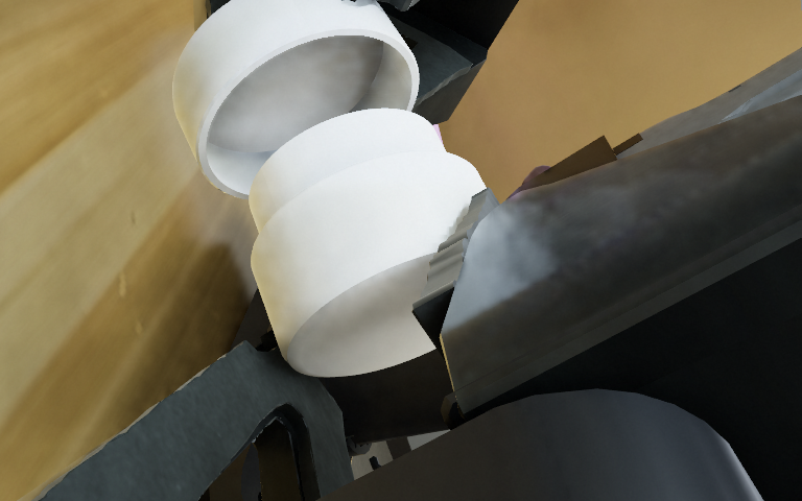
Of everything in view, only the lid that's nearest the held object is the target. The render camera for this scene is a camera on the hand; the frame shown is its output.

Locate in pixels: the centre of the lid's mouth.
(313, 123)

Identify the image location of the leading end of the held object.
(346, 177)

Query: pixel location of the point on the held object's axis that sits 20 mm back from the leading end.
(397, 294)

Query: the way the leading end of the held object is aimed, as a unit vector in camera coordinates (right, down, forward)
[-0.37, -0.82, 0.43]

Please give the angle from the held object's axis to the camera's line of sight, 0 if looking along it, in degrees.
58 deg

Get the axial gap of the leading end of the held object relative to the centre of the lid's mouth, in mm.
6 mm

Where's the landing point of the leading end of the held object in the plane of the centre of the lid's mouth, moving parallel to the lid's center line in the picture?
(329, 147)

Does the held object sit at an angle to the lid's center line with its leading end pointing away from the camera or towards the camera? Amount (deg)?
0 deg

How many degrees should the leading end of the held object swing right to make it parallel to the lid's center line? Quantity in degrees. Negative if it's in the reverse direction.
-5

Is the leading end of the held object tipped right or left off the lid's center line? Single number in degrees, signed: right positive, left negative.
5

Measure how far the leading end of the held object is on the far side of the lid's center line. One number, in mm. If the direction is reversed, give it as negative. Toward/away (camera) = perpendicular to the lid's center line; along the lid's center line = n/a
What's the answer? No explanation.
7
